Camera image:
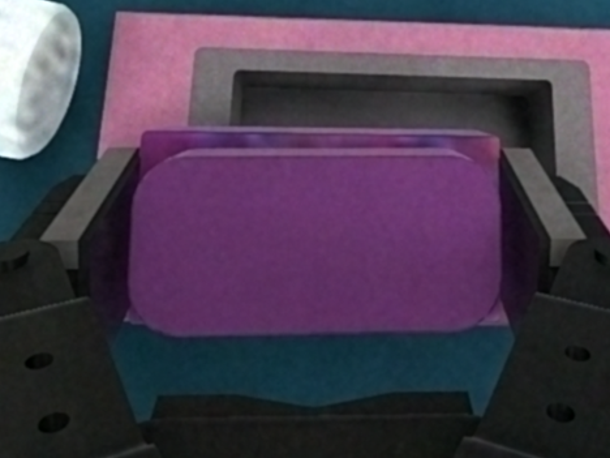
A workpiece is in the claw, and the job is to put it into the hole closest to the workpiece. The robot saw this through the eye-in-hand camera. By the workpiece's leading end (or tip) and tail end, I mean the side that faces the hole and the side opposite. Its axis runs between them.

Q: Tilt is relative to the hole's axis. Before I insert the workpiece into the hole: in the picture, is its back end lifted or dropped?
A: Dropped

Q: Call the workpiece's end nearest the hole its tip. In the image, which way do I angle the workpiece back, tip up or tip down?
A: Tip down

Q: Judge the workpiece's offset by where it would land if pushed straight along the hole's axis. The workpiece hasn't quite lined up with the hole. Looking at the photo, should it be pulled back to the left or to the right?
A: It should be pulled back to the right.

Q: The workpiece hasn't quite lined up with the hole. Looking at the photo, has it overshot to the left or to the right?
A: It has overshot to the left.

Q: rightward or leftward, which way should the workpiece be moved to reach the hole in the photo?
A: rightward

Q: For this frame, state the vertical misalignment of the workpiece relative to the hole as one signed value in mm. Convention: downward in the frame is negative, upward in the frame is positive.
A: -9.0 mm

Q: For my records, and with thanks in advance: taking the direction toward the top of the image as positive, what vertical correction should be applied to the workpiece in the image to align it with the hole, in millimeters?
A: +9.0 mm
